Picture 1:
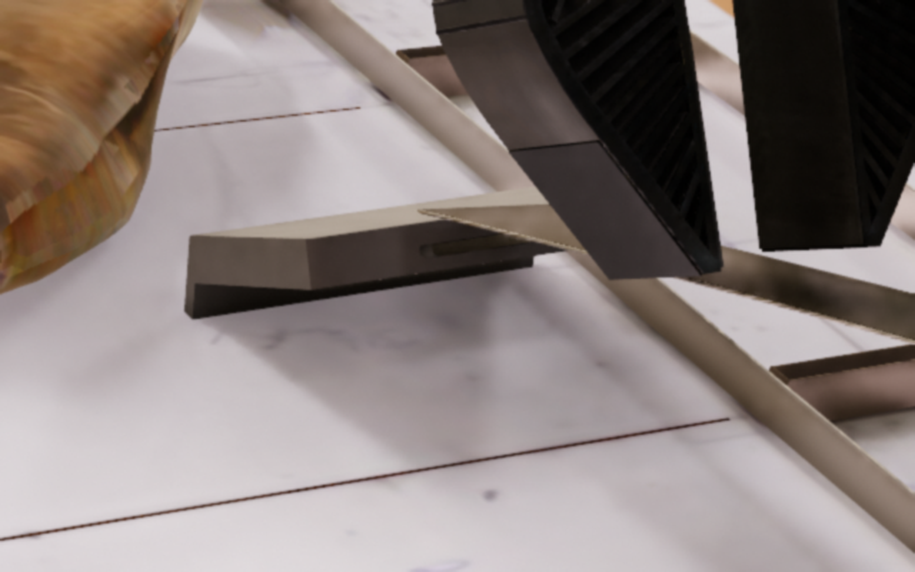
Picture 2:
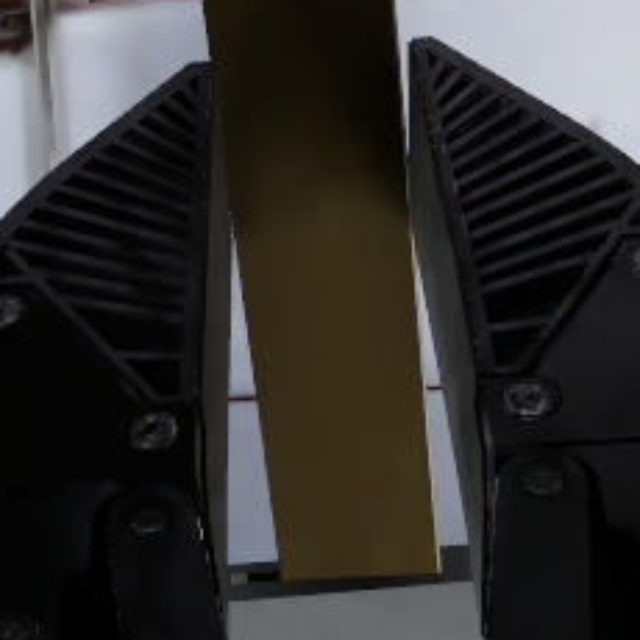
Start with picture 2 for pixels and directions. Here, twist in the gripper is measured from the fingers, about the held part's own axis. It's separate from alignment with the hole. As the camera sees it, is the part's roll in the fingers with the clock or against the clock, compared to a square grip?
with the clock

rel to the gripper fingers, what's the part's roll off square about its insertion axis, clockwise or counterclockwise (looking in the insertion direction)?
clockwise

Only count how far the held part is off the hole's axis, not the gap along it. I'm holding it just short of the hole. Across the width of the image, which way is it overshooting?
To the right.

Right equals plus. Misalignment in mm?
5.1 mm

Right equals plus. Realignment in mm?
-5.1 mm

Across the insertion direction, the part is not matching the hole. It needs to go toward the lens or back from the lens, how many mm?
Back from the lens, 5.8 mm.

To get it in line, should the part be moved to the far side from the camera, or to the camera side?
To the far side from the camera, 5.8 mm.

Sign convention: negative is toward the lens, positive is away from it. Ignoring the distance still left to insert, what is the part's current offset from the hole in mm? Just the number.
-5.8

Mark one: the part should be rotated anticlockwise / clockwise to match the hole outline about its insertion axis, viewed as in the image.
anticlockwise

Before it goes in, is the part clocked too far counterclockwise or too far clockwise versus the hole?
clockwise

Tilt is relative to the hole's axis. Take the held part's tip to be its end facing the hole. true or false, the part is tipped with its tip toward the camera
true

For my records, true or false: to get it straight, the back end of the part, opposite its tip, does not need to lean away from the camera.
True
